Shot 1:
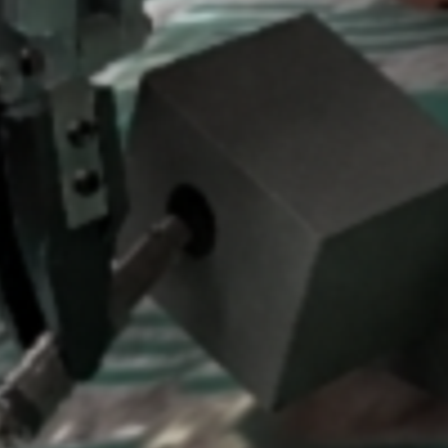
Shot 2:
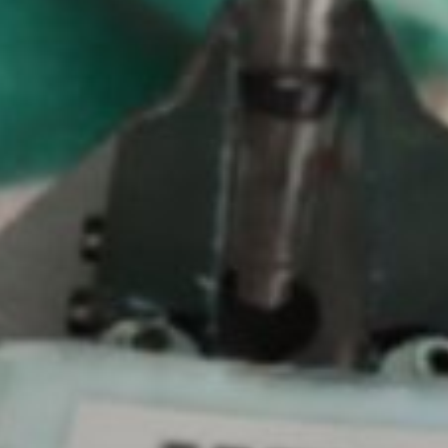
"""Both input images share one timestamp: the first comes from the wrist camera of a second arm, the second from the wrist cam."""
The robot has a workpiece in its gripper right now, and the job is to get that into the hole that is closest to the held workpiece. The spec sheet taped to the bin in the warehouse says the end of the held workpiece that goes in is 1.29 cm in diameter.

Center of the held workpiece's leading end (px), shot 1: [179, 227]
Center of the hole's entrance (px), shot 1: [191, 221]
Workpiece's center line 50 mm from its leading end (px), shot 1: [27, 399]
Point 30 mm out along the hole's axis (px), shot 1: [82, 271]
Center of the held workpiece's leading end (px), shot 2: [262, 295]
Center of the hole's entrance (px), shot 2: [257, 312]
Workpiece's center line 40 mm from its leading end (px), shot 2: [296, 11]
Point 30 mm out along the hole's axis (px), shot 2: [279, 156]
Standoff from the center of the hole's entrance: 3.3 mm
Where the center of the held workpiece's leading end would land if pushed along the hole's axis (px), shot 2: [260, 311]
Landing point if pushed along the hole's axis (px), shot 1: [190, 222]
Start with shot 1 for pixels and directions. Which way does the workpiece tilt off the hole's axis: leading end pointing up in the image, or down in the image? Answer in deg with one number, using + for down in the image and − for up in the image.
-22
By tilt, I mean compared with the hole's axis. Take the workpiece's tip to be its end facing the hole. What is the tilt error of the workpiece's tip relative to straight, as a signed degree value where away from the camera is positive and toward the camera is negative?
-9°
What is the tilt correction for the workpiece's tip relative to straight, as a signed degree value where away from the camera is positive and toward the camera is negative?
+9°
